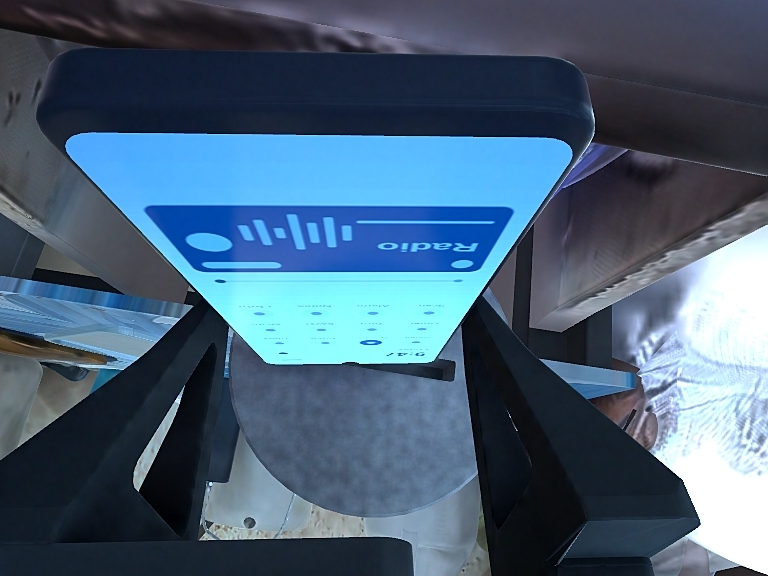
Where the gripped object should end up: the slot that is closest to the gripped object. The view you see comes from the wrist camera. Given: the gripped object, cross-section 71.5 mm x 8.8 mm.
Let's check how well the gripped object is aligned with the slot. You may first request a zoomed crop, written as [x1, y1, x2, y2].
[100, 0, 550, 450]
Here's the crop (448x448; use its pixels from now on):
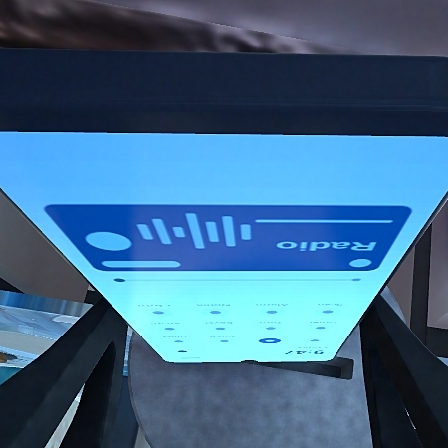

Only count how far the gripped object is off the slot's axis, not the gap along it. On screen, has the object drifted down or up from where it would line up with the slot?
Down

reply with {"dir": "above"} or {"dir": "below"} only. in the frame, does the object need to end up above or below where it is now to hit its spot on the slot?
{"dir": "above"}

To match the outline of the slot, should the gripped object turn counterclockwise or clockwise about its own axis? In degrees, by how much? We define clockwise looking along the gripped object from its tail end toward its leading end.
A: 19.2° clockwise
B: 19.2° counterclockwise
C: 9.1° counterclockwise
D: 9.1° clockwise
D

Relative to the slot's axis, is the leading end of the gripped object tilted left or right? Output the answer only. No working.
Right

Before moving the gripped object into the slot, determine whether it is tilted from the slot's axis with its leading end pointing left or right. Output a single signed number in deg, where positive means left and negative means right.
-4.6

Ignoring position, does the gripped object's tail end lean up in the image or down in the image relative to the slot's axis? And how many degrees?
Up, 2.2°

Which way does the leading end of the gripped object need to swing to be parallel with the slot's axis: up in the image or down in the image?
Up
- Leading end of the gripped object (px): (249,353)
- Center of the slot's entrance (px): (276,357)
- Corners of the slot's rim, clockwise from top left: (200,333), (354,359), (352,381), (195,355)
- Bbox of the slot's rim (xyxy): [195, 333, 354, 381]
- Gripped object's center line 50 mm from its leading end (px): (246,321)
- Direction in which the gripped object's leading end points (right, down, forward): [-0.04, 0.34, 0.94]
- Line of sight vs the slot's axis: 11.2°

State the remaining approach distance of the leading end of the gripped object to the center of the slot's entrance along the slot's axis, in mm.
Hard to tell when looking along the axis: about 0 to 22 mm. A side view would settle it.
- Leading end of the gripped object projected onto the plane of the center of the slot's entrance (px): (247,359)
